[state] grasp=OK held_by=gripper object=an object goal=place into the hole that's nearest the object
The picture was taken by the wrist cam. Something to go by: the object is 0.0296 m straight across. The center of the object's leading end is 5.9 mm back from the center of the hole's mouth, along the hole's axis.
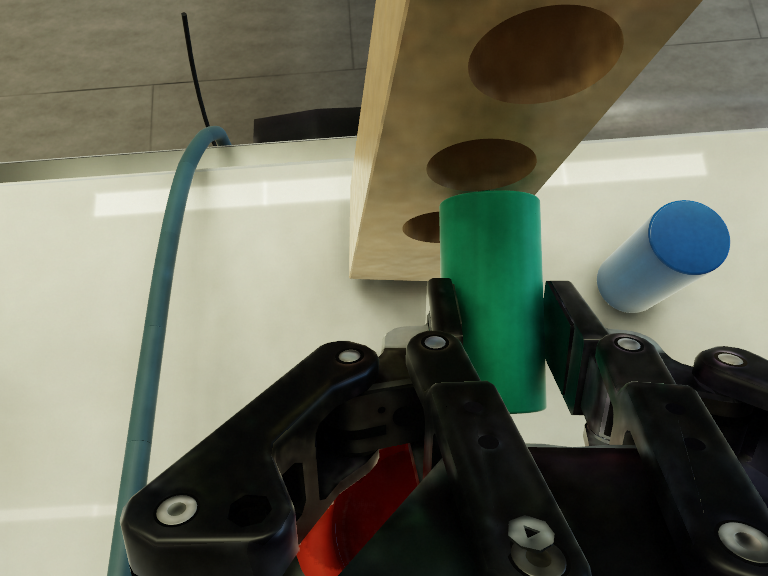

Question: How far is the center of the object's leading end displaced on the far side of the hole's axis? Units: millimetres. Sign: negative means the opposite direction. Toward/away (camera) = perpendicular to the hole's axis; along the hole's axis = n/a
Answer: 11.6
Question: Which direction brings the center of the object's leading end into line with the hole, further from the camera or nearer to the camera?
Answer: nearer
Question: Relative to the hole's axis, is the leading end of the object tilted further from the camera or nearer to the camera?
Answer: nearer
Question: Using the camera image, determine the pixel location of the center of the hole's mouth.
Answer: [480, 167]
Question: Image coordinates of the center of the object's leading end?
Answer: [488, 202]
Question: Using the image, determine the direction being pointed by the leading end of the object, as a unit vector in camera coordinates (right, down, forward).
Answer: [-0.01, -1.00, 0.09]
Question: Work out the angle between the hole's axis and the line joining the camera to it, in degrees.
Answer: 63°
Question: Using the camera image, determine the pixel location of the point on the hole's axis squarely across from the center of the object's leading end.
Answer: [481, 186]
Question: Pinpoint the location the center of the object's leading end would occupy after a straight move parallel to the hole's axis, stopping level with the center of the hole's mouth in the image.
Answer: [487, 184]
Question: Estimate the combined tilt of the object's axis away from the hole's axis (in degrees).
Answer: 11°
